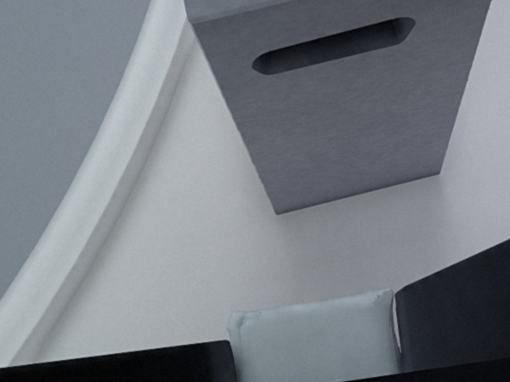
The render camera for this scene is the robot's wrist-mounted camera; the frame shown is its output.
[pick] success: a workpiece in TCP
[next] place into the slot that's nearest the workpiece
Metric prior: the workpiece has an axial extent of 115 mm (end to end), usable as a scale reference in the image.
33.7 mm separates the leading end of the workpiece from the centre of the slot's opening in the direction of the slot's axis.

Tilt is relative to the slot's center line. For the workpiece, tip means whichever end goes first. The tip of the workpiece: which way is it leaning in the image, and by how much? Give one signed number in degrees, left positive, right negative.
-6°

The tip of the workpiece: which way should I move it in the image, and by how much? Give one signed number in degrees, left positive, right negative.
6°

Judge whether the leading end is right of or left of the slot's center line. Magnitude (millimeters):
left, 12 mm

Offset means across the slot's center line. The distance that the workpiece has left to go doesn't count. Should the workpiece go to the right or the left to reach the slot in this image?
The right

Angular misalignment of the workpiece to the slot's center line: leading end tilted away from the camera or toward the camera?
away

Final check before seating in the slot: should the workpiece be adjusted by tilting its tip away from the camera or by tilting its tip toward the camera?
It should be adjusted by tilting its tip 4° toward the camera.

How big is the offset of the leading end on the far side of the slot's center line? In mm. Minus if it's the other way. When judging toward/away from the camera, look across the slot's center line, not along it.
2

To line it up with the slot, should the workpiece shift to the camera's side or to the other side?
the camera's side

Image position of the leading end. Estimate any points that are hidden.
[309, 298]

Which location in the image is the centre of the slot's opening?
[333, 46]

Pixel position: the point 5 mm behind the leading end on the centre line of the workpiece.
[313, 336]

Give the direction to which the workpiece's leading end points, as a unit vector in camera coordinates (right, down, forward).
[-0.13, -0.91, 0.40]

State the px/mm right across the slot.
6.9

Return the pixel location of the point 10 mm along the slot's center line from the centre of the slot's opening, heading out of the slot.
[351, 109]
